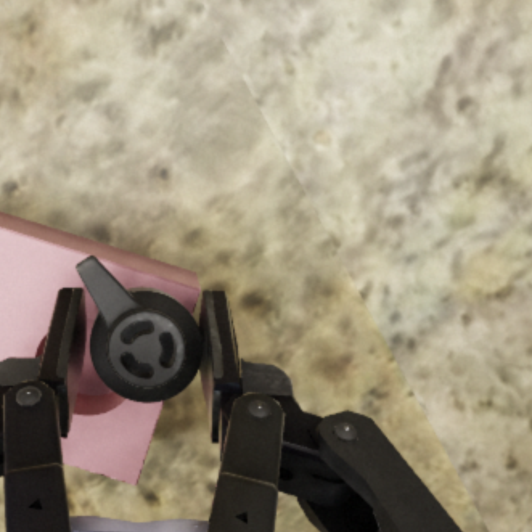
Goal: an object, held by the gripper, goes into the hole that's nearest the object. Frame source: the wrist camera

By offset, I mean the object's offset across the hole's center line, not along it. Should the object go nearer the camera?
No

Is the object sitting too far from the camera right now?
No

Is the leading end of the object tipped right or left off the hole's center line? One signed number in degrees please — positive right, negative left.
-1.9

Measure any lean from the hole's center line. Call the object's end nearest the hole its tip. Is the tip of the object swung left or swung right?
It's swung left.

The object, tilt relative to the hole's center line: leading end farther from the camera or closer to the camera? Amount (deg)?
9.9° farther
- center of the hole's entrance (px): [85, 367]
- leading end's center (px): [143, 336]
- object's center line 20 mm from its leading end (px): [146, 343]
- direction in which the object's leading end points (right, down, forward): [-0.04, 0.02, 1.00]
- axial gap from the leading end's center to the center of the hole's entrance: 3.3 mm
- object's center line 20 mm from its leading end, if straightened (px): [141, 354]
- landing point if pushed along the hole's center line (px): [144, 333]
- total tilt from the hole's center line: 10.1°
